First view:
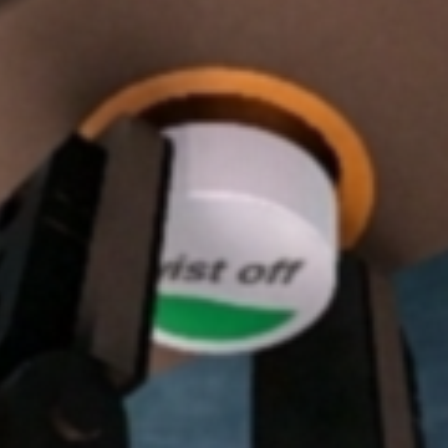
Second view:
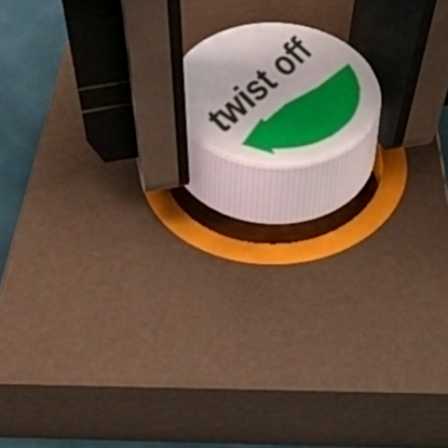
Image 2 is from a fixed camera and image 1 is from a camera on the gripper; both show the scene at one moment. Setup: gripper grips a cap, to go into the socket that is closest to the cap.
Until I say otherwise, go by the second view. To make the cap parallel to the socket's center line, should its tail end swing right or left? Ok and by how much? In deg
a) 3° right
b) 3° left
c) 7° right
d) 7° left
b
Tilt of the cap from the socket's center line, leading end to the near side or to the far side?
Far side
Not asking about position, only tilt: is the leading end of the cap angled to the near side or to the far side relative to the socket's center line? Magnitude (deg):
Far side, 2°
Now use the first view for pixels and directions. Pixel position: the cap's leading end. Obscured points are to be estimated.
(217, 210)
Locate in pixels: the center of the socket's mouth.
(219, 193)
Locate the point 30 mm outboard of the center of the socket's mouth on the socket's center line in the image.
(207, 367)
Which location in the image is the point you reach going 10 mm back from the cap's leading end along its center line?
(213, 267)
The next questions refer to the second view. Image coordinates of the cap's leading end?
(271, 144)
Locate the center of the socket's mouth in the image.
(272, 159)
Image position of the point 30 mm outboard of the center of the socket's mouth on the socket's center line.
(270, 7)
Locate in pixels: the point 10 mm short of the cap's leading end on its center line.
(274, 98)
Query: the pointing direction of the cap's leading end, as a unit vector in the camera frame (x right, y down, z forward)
[0.00, 0.65, 0.76]
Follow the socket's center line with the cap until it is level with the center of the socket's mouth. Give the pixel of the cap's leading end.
(271, 159)
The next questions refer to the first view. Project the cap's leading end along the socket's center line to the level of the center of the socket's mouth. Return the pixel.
(218, 193)
